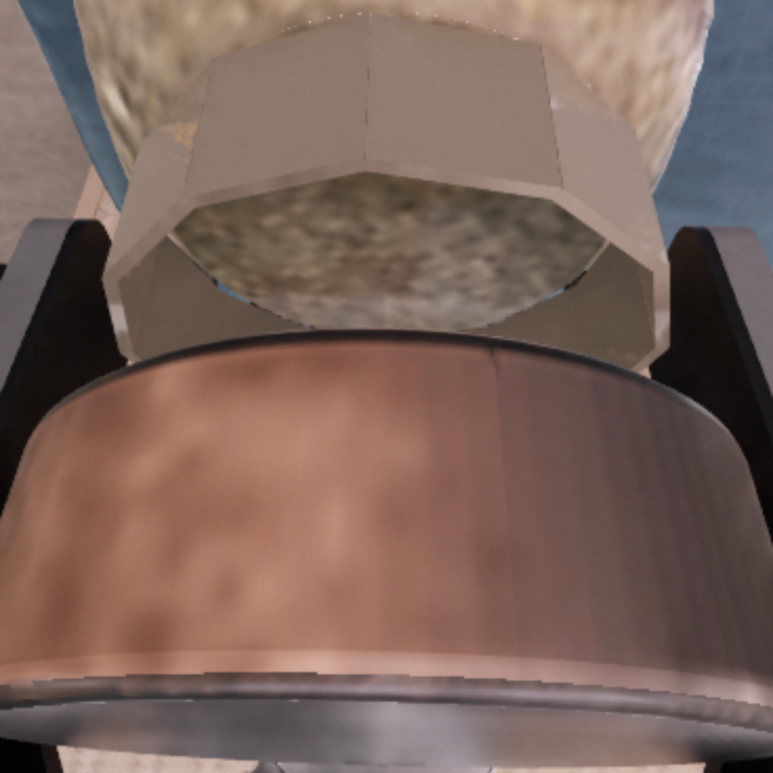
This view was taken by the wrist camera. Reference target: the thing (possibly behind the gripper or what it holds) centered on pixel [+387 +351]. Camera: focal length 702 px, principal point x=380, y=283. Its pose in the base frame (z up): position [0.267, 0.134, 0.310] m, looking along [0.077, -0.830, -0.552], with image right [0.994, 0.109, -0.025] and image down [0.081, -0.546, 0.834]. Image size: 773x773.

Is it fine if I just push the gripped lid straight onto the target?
No. Swing the gripped lid's tail end 3° to the far side, pivoting on its leading end. Move the gripped lid 3.0 mm to the near side. Then push it straight on.
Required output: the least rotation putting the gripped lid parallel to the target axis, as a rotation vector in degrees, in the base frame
[3, 0, 0]
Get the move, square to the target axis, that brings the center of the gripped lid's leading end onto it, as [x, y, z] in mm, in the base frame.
[-0.3, 2.9, 0.0]
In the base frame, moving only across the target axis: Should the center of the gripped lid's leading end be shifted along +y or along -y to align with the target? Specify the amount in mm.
2.9 mm +y
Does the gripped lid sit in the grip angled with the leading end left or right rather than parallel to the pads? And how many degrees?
0°
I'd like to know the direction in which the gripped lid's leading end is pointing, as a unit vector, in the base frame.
[0.00, -0.06, -1.00]
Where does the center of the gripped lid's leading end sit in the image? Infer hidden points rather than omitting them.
x=383, y=501
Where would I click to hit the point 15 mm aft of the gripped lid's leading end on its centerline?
x=380, y=673
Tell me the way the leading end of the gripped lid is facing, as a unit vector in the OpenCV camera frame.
[0.02, -0.80, 0.60]
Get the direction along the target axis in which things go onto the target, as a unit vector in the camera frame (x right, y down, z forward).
[0.03, -0.83, 0.55]
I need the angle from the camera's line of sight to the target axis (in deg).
62
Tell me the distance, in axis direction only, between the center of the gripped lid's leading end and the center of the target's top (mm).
15.2
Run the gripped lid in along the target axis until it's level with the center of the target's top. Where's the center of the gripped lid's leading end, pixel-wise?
x=386, y=363
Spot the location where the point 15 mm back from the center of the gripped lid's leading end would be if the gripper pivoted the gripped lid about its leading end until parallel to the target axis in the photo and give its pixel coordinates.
x=379, y=674
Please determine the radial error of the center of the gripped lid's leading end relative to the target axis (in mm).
3.0
